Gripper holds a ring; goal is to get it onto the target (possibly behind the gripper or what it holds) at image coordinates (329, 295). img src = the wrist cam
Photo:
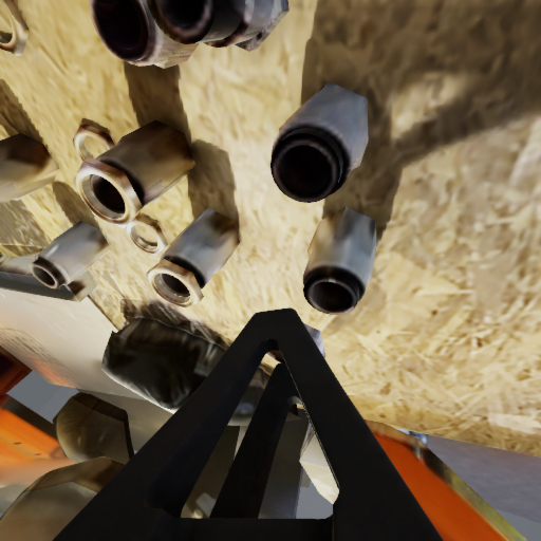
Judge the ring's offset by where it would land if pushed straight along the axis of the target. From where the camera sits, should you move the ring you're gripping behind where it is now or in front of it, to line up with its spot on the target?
In front
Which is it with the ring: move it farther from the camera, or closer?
Move it closer to the camera, 10 mm.
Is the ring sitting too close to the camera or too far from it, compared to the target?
Too far
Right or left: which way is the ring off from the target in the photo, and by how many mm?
Left, 9 mm
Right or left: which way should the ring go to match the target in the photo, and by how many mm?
Right, 9 mm
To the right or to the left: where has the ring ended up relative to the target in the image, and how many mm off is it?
To the left, 9 mm
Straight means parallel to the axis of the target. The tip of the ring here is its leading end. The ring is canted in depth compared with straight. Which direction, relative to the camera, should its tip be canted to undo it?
Away from the camera
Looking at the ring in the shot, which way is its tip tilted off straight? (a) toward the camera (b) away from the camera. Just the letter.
a
